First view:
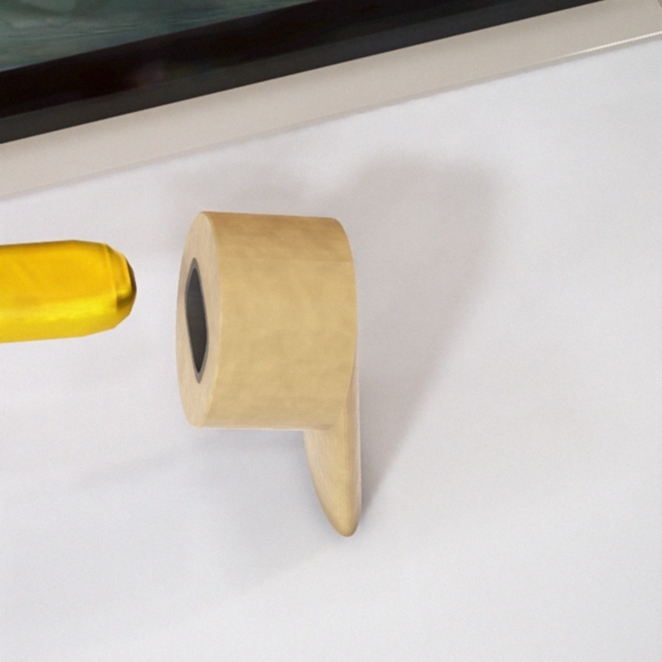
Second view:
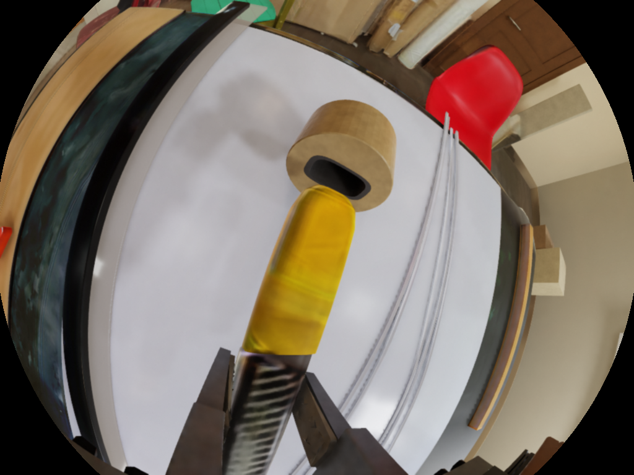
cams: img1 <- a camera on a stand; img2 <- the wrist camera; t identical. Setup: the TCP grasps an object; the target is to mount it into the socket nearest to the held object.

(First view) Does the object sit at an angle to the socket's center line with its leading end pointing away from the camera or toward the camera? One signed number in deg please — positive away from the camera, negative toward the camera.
-3

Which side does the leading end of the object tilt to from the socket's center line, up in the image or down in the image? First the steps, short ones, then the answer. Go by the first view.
Leading end at (134, 283)
30 mm back along its center line: (21, 292)
If it were straight, that would be at (21, 278)
The difference has a component of 13.9 px down in the image
At about 3.81 px/mm, that's 13.9 / 3.81 = 3.6 mm
Its tail end leans asin(3.6 / 30) = 7° that way, so its leading end points up in the image
Answer: Up

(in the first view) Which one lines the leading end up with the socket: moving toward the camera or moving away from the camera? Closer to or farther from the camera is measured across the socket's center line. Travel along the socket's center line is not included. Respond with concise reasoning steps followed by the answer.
The first view: leading end at (134, 283), socket at (196, 319)
The second view: leading end at (332, 191), socket at (337, 179)
Let g be the gap along the axis, d the offset away from the first view's camera, and s the offset downward in the first view
s ≈ -9.2 mm
In the first view it looks 16.7 mm out along the axis: 0.98 g + 0.2 d = 16.7
In the second view it looks -0.4 mm across the axis (right is positive): -0.87 d + 0.5 s = -0.4
Solving: g = 18.0 mm, d = -4.8 mm
Answer: Away

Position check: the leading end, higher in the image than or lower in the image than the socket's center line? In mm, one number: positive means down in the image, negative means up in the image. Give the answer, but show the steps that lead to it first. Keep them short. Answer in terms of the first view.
Leading end at (134, 283), socket at (196, 319)
Gap along the axis ≈ 18.0 mm
Pushed straight in, it lands at (201, 285)
Its miss has a component of 33.9 px up in the image
Scale that way ≈ 3.7 px/mm
Offset = 33.9 / 3.7 = 9.2 mm
Answer: -9.2
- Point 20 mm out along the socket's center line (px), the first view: (123, 317)
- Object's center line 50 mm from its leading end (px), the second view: (296, 301)
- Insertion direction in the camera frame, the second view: [0.29, -0.84, 0.45]
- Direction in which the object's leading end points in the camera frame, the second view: [0.29, -0.90, 0.33]
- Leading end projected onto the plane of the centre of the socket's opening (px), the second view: (341, 165)

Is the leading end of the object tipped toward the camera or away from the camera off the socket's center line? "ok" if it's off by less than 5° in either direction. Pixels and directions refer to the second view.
Toward
